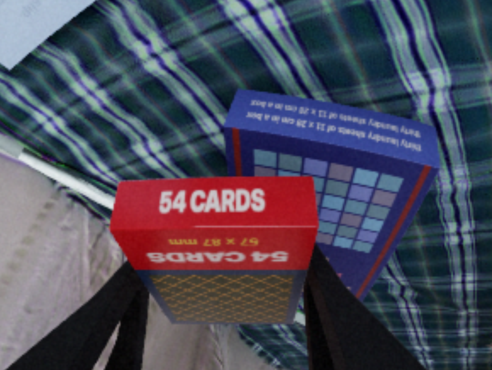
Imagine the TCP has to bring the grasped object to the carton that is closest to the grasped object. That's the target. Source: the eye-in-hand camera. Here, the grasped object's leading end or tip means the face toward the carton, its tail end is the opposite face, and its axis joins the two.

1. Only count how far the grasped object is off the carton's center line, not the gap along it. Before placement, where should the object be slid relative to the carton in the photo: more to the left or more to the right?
It should be slid more to the right.
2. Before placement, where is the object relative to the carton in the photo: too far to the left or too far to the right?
It's too far to the left.
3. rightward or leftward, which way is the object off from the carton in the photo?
leftward
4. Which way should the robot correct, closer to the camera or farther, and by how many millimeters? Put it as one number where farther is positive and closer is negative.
+2.5 mm
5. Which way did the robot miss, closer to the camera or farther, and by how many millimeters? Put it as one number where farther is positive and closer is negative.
-2.5 mm
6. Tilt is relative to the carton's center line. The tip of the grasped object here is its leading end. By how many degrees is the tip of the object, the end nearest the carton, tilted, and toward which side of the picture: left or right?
14° to the left
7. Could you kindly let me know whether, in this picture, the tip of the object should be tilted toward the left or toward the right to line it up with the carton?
The tip should be tilted toward the right.
